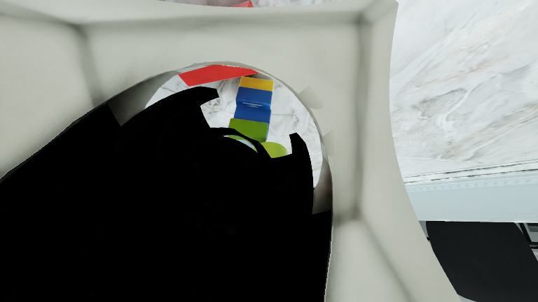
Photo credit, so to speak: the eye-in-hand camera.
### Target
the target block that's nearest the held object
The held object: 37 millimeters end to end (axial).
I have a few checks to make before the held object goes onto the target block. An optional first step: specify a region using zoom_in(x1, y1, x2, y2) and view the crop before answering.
zoom_in(180, 70, 360, 250)
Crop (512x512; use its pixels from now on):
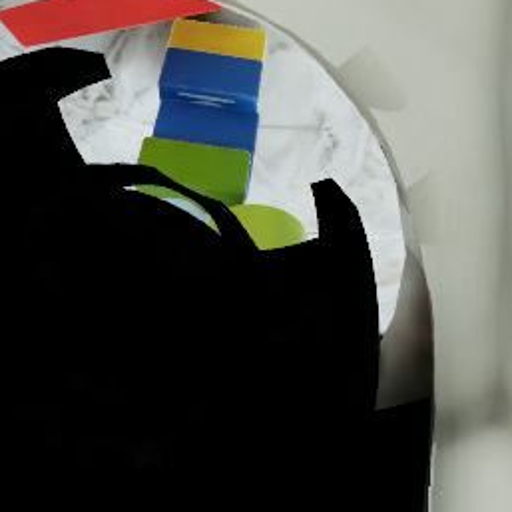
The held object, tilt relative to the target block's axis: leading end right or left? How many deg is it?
Left, 3°
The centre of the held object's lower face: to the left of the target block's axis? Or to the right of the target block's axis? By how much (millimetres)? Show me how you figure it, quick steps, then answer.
Leading end at (255, 238), target block at (190, 213)
Gap along the axis ≈ 5.4 mm
Pushed straight on, it lands at (257, 220)
Its miss has a component of 67.0 px right
Scale that way ≈ 3.63 px/mm
Offset = 67.0 / 3.63 = 18.5 mm
Final answer: Right, 18.5 mm
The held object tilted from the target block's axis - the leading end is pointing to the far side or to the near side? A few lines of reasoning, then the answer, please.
If it were straight, the held object would be seen about 64° from end-on
It's seen about 50° from end-on
Its back end leans 64 - 50 = 14° to the near side, so its leading end points to the far side
Final answer: Far side
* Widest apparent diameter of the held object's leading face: 105 px
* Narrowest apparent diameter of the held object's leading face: 67 px
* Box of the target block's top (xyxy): [131, 178, 244, 242]
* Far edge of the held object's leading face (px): (248, 268)
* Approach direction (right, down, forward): [0.11, -0.89, 0.45]
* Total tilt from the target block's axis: 15°
